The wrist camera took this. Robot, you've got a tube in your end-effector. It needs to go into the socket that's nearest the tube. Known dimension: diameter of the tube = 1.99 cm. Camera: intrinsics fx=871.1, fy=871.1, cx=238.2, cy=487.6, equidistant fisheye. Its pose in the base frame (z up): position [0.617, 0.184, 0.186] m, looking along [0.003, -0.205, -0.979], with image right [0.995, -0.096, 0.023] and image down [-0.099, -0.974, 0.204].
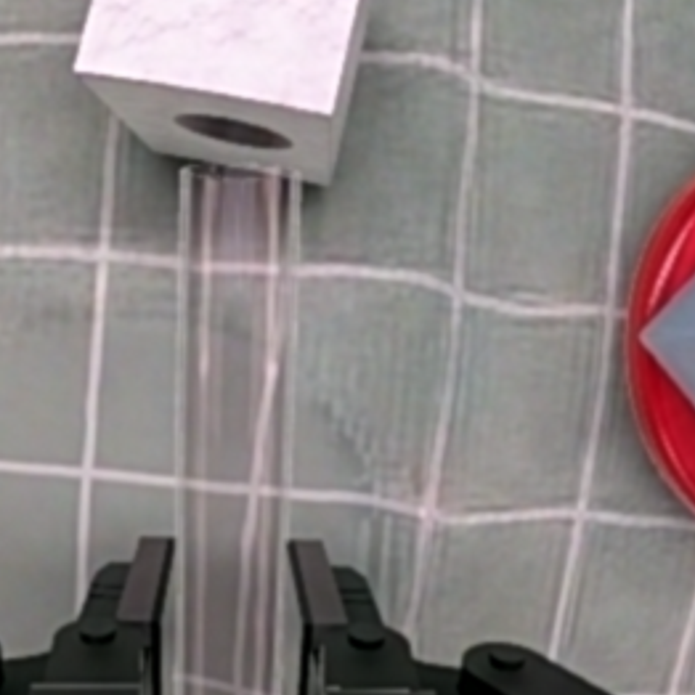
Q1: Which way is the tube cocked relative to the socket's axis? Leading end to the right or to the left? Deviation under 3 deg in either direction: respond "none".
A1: left
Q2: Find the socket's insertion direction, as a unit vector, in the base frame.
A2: [0.31, 0.95, 0.00]
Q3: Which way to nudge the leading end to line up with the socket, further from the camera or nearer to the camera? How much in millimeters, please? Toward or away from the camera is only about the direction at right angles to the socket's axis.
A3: Can't tell exactly from this view: probably between 1.0 mm nearer and 9.0 mm further. I'd look again from closer, or from another side.
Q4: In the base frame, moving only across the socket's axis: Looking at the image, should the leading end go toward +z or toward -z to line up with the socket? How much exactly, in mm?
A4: Hard to tell from this view: probably between 6.0 mm -z and 4.0 mm +z. A closer look or another angle would help.
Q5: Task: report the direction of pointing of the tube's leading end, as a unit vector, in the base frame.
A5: [0.12, 0.99, 0.02]
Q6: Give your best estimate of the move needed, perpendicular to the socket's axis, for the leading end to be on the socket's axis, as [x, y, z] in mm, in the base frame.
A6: [-2.7, 0.9, -2.3]
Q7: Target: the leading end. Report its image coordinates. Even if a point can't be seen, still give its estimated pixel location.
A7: (240, 171)
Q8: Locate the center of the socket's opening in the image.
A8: (233, 132)
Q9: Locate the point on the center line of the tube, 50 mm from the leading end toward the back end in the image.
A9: (233, 464)
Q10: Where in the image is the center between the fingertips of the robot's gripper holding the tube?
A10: (230, 603)
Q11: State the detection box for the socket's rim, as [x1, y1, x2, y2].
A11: [173, 114, 293, 149]
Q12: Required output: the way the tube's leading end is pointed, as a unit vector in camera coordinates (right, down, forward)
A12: [0.03, -0.98, -0.22]
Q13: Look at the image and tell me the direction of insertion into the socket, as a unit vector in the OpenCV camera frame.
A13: [0.22, -0.96, -0.19]
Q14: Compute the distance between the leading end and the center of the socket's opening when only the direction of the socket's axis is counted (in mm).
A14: 6.7 mm
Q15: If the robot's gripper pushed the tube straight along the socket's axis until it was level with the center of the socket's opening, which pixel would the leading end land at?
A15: (249, 133)
